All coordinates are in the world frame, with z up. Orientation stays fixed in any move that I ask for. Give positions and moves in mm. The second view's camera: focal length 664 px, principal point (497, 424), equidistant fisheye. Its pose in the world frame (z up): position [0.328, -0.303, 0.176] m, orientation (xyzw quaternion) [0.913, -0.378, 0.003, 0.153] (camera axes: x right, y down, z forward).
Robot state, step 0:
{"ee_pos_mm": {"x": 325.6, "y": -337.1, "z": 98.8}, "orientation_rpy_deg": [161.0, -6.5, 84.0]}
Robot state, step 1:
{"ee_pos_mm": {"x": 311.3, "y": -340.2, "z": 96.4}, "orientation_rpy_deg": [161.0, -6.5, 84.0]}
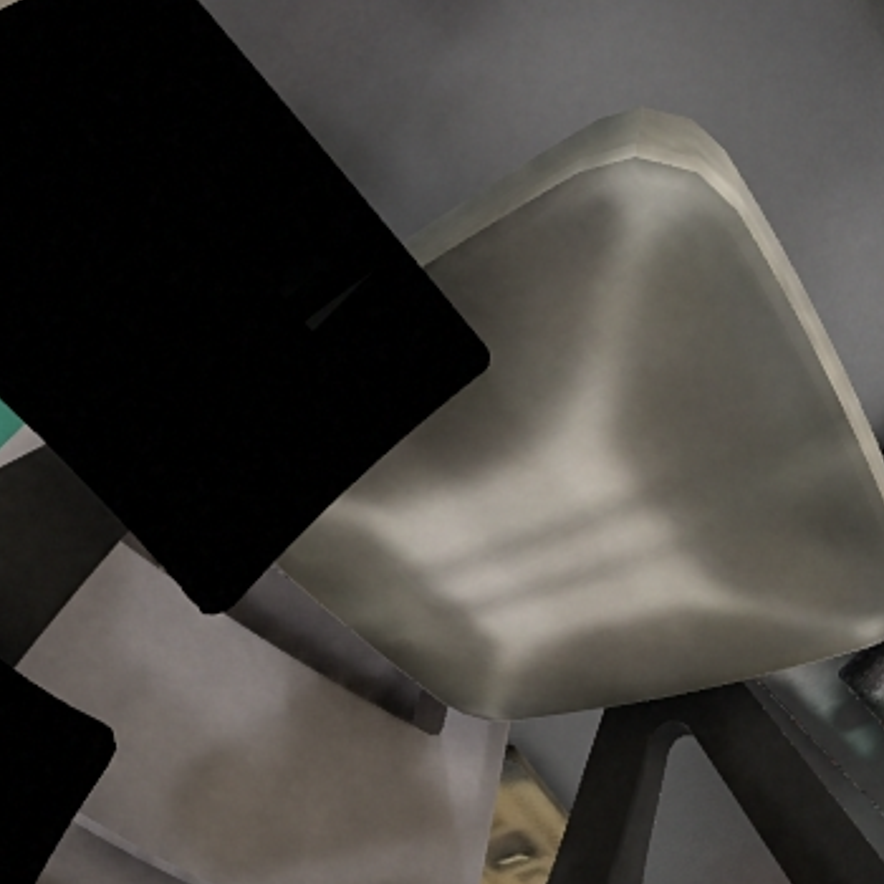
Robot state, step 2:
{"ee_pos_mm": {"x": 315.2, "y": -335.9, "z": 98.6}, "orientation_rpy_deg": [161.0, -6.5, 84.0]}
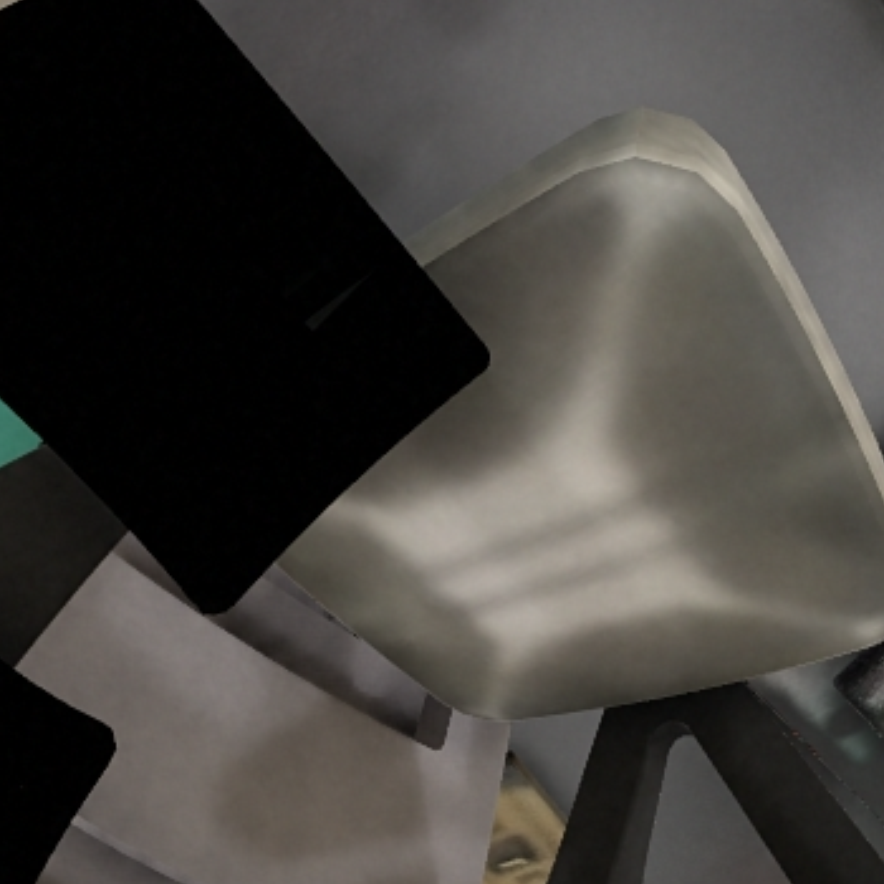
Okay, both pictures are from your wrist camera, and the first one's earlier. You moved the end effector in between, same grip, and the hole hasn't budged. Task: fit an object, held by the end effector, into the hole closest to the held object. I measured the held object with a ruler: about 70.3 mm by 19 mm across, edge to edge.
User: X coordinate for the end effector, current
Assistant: 315.2
